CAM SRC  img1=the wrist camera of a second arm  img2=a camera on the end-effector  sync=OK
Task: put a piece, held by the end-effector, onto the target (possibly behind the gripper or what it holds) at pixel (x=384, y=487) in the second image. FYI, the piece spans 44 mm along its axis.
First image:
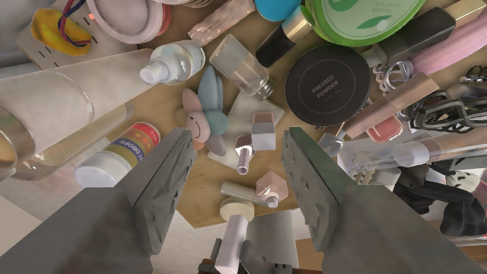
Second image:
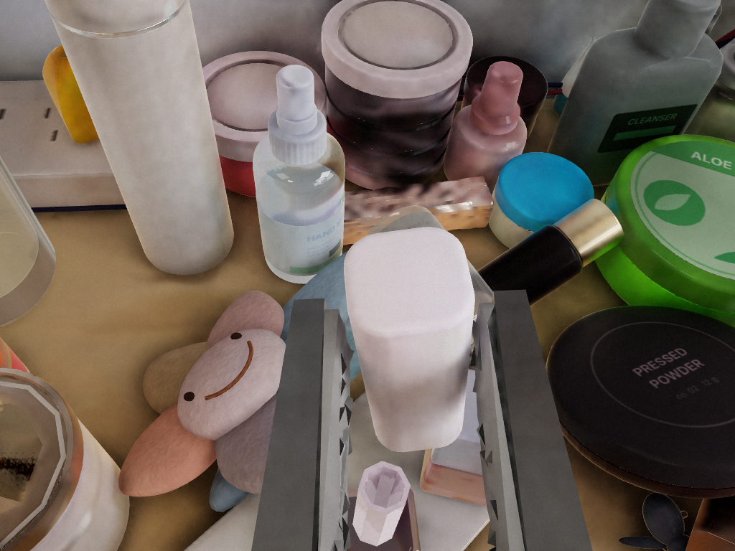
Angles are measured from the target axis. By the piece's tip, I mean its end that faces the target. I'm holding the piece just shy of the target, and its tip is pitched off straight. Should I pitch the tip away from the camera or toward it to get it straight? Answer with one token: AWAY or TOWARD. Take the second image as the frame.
TOWARD

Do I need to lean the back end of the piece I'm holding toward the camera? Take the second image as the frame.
No.

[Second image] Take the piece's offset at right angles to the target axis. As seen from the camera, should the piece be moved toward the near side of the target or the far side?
far

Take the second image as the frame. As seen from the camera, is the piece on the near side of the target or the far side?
near

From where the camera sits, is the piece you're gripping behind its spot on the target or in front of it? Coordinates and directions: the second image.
In front

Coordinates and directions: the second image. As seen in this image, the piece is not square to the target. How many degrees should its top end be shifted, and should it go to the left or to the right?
8 degrees, to the right

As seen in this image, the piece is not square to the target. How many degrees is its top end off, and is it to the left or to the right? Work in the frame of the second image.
8 degrees, to the left

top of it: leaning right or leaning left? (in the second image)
left

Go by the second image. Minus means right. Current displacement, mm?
-2.0 mm
